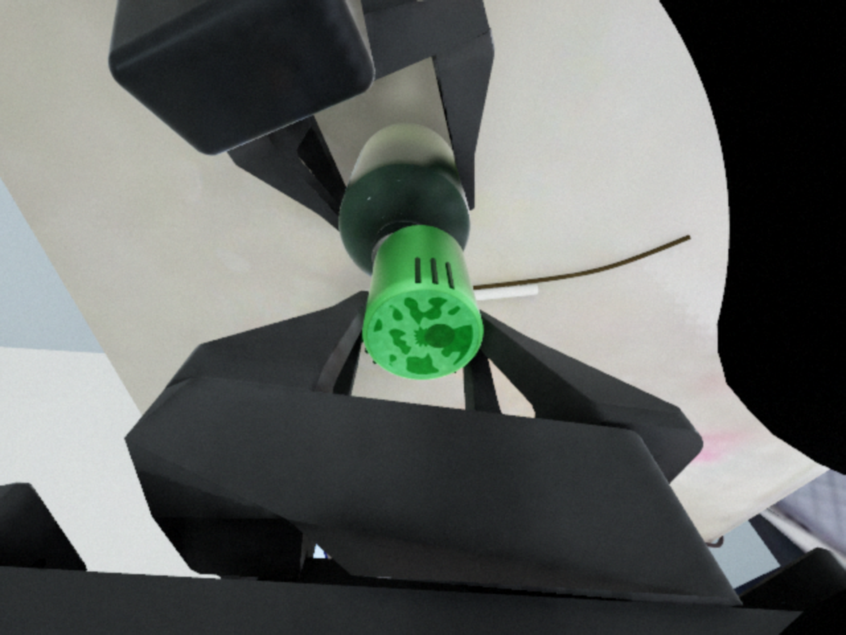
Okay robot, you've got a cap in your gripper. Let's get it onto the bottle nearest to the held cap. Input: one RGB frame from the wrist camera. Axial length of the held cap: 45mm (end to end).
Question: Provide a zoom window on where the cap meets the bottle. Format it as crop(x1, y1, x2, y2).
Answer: crop(370, 190, 550, 370)
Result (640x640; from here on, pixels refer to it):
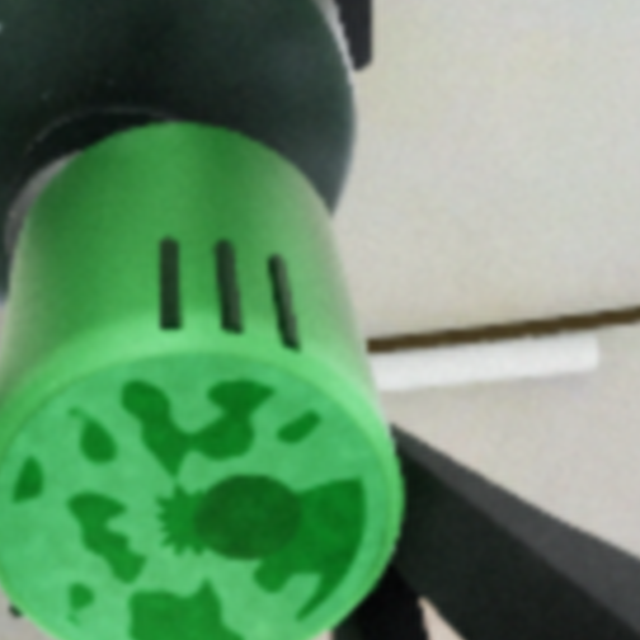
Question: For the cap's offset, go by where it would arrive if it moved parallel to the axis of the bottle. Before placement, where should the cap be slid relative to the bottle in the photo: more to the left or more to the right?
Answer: It should be slid more to the left.
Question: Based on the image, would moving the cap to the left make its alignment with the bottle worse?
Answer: No
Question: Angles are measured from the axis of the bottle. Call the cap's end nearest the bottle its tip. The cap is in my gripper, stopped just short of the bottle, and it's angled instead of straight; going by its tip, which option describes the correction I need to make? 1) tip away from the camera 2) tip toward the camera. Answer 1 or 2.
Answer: 2
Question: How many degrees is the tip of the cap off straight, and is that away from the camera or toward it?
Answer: 5°, away from the camera
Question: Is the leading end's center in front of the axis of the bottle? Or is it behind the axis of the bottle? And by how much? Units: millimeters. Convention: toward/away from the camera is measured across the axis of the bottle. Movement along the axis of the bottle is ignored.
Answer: 1.5 mm behind
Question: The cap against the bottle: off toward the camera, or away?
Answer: away
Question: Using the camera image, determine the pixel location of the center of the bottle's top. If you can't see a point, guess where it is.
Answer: (118, 252)
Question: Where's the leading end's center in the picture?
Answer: (177, 278)
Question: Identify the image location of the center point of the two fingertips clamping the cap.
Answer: (170, 444)
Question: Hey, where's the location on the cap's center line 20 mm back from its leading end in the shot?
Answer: (181, 370)
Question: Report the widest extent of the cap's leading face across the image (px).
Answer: 325
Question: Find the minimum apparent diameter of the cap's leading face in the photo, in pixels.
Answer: 290
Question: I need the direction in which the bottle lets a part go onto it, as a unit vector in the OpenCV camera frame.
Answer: [-0.02, -0.64, 0.77]
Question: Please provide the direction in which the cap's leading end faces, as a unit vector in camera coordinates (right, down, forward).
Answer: [-0.03, -0.57, 0.82]
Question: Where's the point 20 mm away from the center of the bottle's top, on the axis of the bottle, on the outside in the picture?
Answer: (113, 355)
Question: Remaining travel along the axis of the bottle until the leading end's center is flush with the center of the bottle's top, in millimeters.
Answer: 2.6 mm
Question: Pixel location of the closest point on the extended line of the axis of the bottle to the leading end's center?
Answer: (117, 265)
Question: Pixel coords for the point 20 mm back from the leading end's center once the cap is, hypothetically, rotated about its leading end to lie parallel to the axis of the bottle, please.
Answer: (179, 383)
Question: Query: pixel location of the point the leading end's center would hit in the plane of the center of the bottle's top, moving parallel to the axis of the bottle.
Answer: (177, 265)
